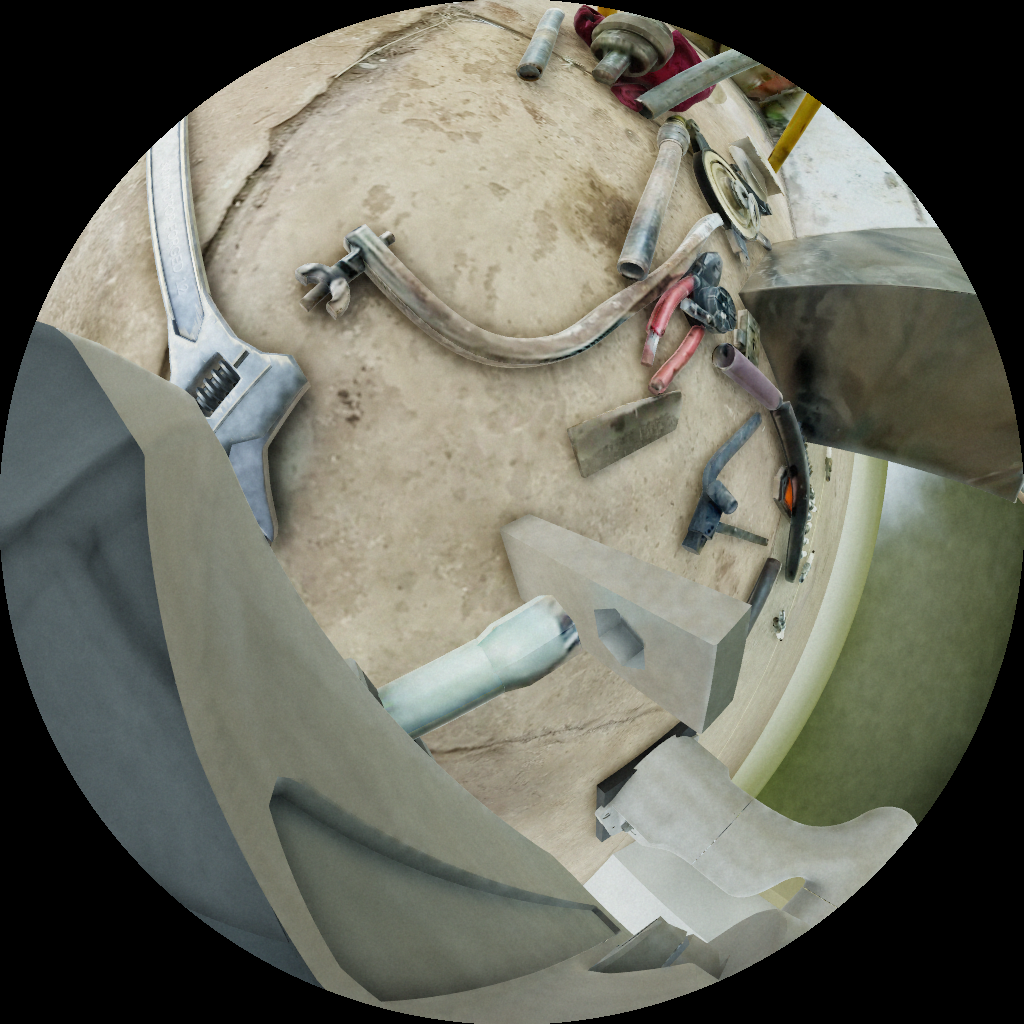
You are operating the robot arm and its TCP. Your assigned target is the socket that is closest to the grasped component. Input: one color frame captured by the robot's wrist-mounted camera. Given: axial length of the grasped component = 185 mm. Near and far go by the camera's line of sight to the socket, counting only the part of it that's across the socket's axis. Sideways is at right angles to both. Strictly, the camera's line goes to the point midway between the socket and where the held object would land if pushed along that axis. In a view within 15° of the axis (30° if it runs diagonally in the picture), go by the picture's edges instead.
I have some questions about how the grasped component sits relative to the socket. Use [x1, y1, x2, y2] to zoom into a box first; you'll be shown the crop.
[350, 360, 800, 810]
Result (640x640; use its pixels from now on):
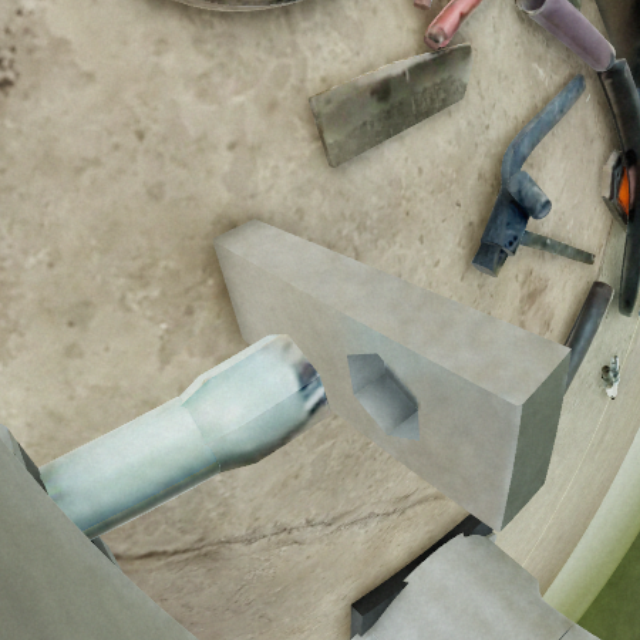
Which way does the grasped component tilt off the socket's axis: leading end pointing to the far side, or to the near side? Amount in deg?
4° to the near side
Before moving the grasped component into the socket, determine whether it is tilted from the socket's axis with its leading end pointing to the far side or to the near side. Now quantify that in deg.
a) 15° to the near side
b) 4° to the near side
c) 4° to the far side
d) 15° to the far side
b
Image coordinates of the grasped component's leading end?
(301, 372)
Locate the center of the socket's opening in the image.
(382, 397)
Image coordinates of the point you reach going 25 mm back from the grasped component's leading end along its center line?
(216, 422)
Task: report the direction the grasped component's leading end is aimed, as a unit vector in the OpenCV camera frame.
[0.85, -0.43, 0.30]
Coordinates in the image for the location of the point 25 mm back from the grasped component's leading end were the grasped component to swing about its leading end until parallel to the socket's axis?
(217, 421)
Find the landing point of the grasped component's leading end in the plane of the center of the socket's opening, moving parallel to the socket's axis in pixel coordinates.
(347, 342)
